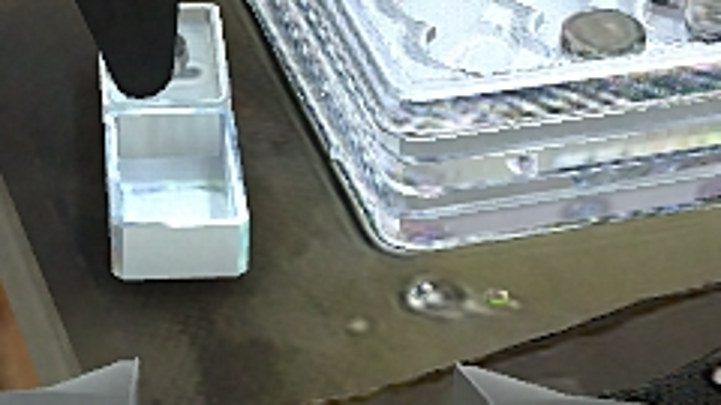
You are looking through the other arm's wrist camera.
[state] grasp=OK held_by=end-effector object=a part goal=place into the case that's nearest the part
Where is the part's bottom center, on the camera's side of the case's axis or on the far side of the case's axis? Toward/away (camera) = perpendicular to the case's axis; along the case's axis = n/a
Far side
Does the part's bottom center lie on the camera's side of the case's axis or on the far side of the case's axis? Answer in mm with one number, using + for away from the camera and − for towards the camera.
3.7
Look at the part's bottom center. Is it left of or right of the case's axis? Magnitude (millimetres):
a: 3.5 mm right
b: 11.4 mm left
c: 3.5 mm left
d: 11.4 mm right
c
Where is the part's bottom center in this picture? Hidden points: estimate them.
(148, 69)
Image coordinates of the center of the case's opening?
(174, 165)
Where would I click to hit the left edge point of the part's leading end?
(107, 75)
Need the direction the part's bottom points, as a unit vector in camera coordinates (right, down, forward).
[0.20, 0.88, 0.43]
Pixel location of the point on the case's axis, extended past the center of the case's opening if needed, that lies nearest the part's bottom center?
(175, 84)
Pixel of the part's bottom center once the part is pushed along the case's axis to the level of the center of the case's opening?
(148, 149)
